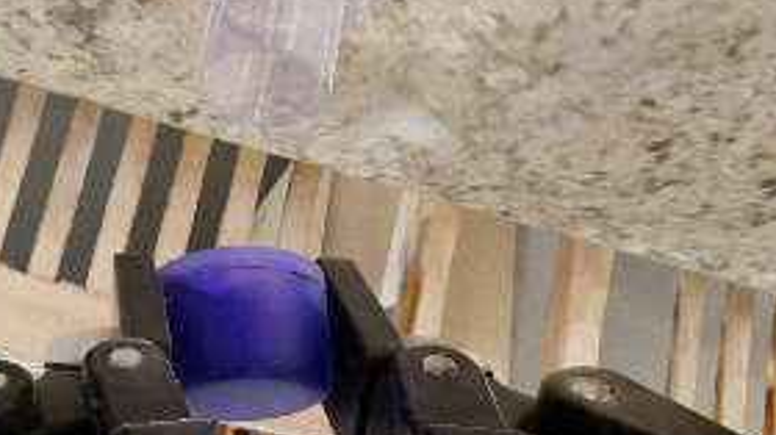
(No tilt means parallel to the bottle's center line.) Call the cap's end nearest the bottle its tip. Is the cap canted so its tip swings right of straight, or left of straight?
Left
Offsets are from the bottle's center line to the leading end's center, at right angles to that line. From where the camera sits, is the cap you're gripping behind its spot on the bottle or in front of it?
Behind
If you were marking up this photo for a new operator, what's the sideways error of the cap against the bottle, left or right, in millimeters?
Right, 2 mm
